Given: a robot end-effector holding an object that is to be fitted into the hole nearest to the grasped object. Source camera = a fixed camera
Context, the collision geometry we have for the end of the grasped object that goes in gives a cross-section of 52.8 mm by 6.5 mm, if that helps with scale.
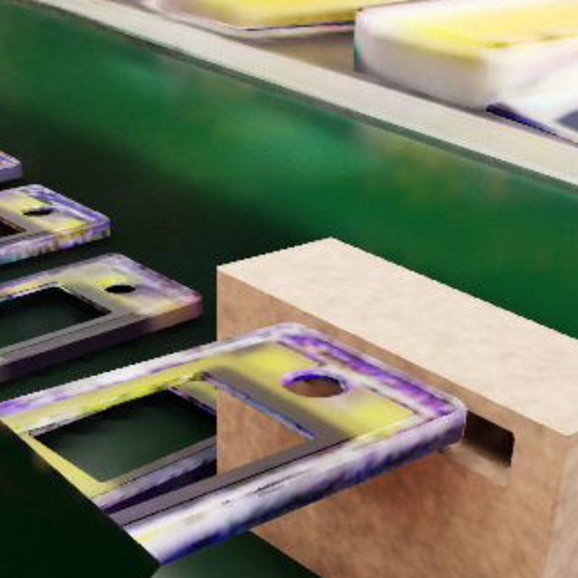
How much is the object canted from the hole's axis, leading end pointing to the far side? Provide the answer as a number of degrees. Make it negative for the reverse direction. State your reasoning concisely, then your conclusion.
Leading end at [379, 374]
50 mm back along its center line: [173, 443]
If it were straight, that would be at [178, 448]
The difference has a component of 2.7 px to the far side
At about 3.01 px/mm, that's 2.7 / 3.01 = 0.9 mm
Its back end leans asin(0.9 / 50) = 1° that way, so its leading end points to the near side
Answer: -1
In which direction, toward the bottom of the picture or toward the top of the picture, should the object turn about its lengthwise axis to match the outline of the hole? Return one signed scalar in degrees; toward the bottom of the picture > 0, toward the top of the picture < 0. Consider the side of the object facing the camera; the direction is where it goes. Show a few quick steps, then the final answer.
Across its leading end, its midline runs from [378, 388] to [380, 359]
Matched to the hole, that would run from [377, 388] to [380, 359]
So it's rolled about 1° toward the top of the picture
Answer: 1
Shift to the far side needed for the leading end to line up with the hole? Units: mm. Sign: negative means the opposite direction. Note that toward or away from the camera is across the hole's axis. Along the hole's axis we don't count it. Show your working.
Leading end at [379, 374], hole at [400, 404]
Gap along the axis ≈ 1.6 mm
Pushed straight in, it lands at [384, 372]
Its miss has a component of 2.7 px to the far side
Scale that way ≈ 3.33 px/mm
Offset = 2.7 / 3.33 = 0.8 mm
Answer: -0.8
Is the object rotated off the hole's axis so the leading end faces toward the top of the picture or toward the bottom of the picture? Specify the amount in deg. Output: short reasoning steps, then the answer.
Leading end at [379, 374]
50 mm back along its center line: [173, 443]
If it were straight, that would be at [178, 448]
The difference has a component of 6.6 px toward the top of the picture
At about 5.81 px/mm, that's 6.6 / 5.81 = 1.1 mm
Its back end leans asin(1.1 / 50) = 1° that way, so its leading end points toward the bottom of the picture
Answer: 1° down
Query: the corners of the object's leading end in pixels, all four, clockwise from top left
[298, 320], [472, 404], [468, 434], [297, 348]
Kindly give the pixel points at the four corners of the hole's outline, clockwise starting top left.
[304, 329], [515, 433], [507, 488], [302, 380]
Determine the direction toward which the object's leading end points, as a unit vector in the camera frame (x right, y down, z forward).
[0.72, -0.33, 0.61]
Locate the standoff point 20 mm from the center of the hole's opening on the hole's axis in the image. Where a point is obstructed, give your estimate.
[328, 433]
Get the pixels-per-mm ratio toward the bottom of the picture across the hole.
5.0
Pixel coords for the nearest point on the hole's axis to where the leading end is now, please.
[394, 406]
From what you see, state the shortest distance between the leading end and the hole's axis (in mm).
7.2
